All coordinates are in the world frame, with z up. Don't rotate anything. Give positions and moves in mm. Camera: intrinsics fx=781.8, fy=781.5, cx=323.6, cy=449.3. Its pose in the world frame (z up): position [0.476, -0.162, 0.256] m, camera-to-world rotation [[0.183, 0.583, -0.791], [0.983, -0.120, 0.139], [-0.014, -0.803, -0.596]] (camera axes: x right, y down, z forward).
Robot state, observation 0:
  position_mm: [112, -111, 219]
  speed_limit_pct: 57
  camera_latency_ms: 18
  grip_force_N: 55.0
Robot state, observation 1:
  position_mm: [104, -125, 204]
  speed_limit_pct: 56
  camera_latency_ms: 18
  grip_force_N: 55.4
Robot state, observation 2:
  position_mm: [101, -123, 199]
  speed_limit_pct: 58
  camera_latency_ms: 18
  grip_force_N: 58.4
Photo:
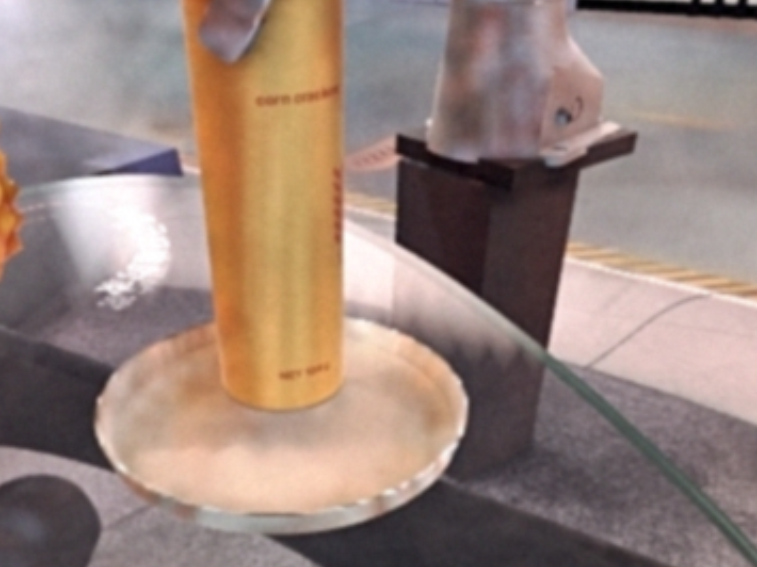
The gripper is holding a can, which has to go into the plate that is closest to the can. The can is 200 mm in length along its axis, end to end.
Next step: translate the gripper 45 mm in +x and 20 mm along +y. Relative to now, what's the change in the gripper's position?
[45, 20, 0]
